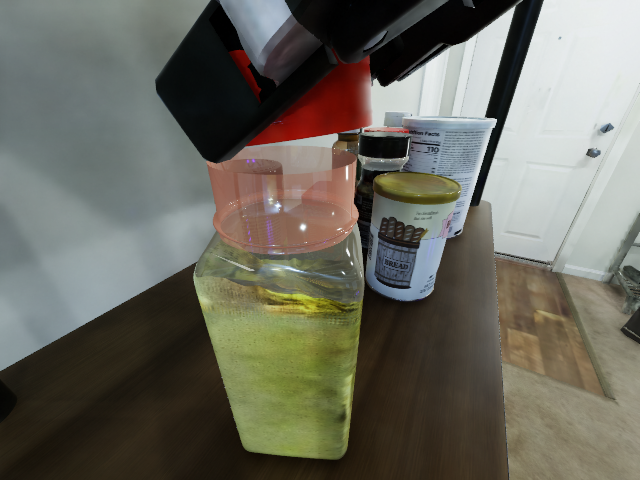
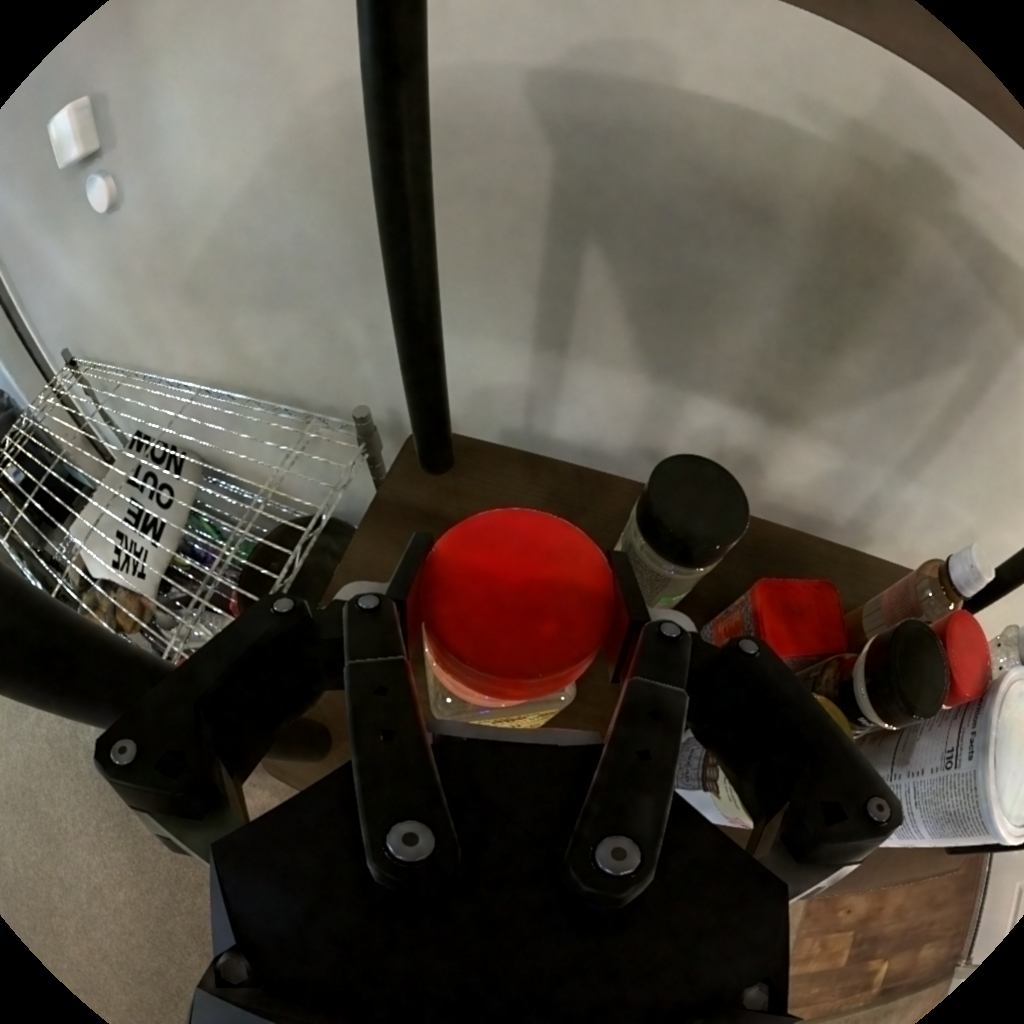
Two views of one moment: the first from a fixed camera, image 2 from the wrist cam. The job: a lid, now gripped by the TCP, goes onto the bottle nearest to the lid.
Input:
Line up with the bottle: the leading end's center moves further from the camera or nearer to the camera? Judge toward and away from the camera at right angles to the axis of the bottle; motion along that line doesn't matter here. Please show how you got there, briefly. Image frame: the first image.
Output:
The first image: leading end at (290, 136), bottle at (287, 208)
The second image: leading end at (514, 615), bottle at (496, 635)
Let g be the gap along the axis, d the offset away from the first image's camera, and s the offset to the right in the first image
s ≈ 2.5 mm
In the first image it looks 24.4 mm out along the axis: 0.93 g + 0.37 d - 0.01 s = 24.4
In the second image it looks 5.3 mm across the axis (right is positive): 0.93 d + 0.37 s = 5.3
Solving: g = 24.4 mm, d = 4.7 mm
So: Nearer

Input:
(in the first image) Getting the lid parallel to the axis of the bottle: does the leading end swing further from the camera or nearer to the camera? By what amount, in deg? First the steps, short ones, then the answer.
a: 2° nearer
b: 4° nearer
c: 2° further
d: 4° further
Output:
If it were straight, the lid would be seen about 84° from end-on
It's seen about 88° from end-on
Its top leans 88 - 84 = 4° further from the camera, so its leading end points nearer to the camera
So: d

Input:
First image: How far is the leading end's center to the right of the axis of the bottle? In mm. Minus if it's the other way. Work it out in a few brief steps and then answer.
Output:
Leading end at (290, 136), bottle at (287, 208)
Gap along the axis ≈ 24.4 mm
Pushed straight on, it lands at (293, 204)
Its miss has a component of 6.6 px to the right
Scale that way ≈ 2.67 px/mm
Offset = 6.6 / 2.67 = 2.5 mm
So: 2.5

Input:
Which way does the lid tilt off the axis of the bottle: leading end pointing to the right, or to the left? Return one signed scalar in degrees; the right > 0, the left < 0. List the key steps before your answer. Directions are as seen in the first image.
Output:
Leading end at (290, 136)
10 mm back along its center line: (284, 102)
If it were straight, that would be at (288, 102)
The difference has a component of 3.7 px to the left
At about 3.13 px/mm, that's 3.7 / 3.13 = 1.2 mm
Its top leans asin(1.2 / 10) = 7° that way, so its leading end points to the right
So: 7

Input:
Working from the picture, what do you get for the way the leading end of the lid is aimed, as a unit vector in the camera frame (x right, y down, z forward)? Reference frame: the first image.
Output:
[0.13, 0.90, 0.43]

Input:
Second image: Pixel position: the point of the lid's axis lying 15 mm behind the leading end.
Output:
(518, 591)

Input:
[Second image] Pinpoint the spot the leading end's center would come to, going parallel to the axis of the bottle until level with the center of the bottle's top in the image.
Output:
(511, 637)
